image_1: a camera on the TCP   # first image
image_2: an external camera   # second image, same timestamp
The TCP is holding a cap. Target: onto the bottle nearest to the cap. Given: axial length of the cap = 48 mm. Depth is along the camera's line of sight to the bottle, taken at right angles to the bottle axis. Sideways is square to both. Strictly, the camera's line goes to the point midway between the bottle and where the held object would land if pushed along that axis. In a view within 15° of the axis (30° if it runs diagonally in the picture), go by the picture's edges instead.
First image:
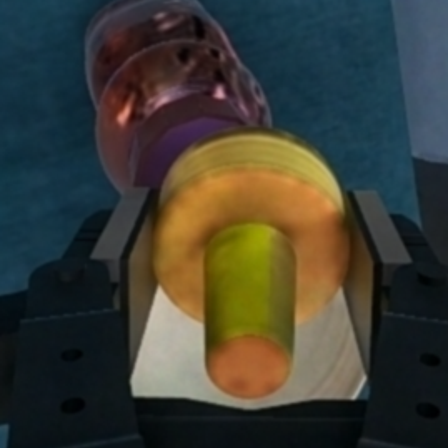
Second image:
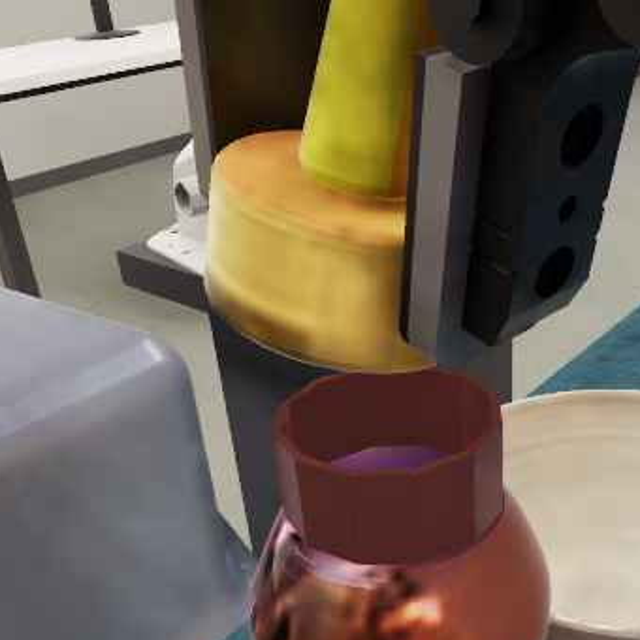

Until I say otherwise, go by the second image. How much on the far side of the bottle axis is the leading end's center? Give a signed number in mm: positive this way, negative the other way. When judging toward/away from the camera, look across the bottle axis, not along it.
6

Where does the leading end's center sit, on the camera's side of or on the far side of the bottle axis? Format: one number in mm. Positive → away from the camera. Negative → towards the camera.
6

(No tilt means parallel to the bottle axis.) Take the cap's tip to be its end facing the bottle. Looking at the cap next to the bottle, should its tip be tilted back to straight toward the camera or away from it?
Its tip should be tilted back toward the camera.

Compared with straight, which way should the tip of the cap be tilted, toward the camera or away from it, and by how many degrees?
Toward the camera, 6°

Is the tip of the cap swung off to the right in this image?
No.

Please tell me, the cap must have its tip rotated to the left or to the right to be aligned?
To the right.
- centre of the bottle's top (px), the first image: (205, 180)
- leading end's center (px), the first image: (250, 203)
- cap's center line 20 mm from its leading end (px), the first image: (250, 260)
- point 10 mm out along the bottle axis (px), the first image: (212, 197)
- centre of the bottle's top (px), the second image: (387, 413)
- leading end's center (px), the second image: (343, 304)
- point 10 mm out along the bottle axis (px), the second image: (382, 353)
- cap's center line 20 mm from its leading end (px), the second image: (366, 172)
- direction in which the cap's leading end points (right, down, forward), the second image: [-0.18, 0.80, 0.58]
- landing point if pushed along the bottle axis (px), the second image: (352, 398)
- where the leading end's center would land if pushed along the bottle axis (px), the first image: (236, 176)

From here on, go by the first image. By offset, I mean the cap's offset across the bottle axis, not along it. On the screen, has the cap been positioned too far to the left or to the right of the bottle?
It has been positioned too far to the right.

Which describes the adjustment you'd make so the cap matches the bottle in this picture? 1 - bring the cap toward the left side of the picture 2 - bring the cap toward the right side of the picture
1
